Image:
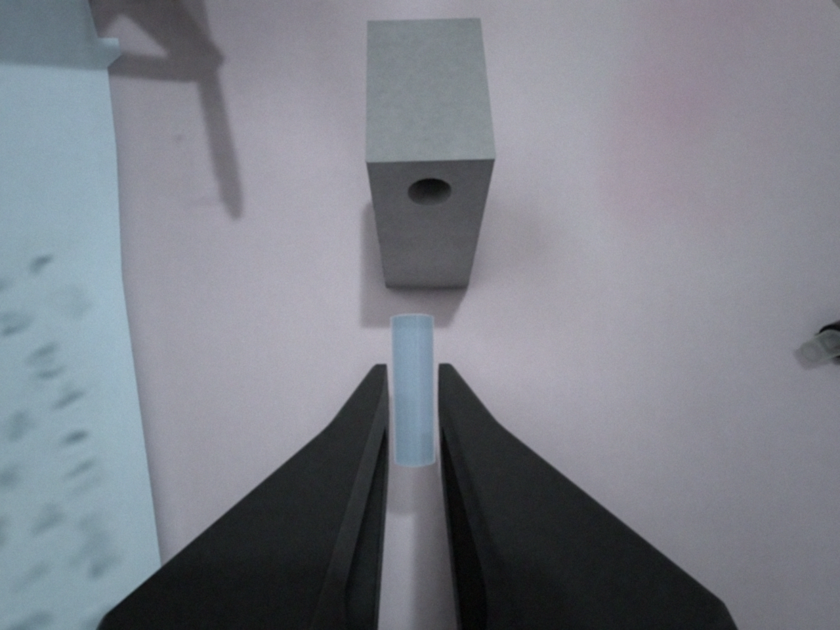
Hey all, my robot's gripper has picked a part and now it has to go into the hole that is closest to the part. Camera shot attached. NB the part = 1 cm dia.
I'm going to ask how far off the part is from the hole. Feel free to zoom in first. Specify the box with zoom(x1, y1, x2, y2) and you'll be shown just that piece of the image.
zoom(240, 60, 710, 530)
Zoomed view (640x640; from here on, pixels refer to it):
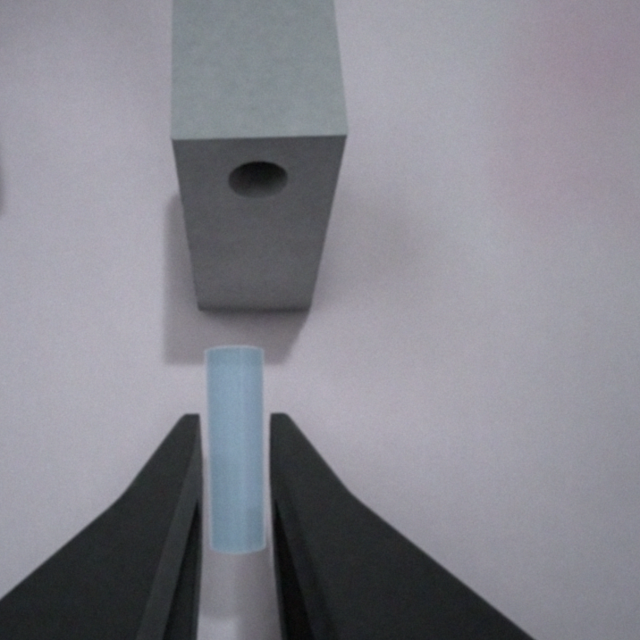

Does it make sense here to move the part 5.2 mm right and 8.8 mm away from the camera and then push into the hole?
No. That move goes the wrong way. Tilt the part's rear end 17 deg toward the camera, pivoting on its leading end. Move the part 5.2 mm right and 8.8 mm toward the camera. Then push it straight in.
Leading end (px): (233, 347)
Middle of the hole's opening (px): (258, 180)
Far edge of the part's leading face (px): (234, 349)
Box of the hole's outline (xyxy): [227, 161, 288, 198]
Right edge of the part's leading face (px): (263, 346)
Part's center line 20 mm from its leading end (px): (236, 465)
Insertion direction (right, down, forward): [-0.03, -0.93, 0.37]
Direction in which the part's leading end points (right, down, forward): [-0.02, -1.00, 0.09]
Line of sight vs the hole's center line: 54 deg

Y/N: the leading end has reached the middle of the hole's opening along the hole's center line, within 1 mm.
No
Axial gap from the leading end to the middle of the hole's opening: 27.6 mm
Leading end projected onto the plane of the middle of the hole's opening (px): (230, 210)
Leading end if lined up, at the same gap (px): (264, 325)
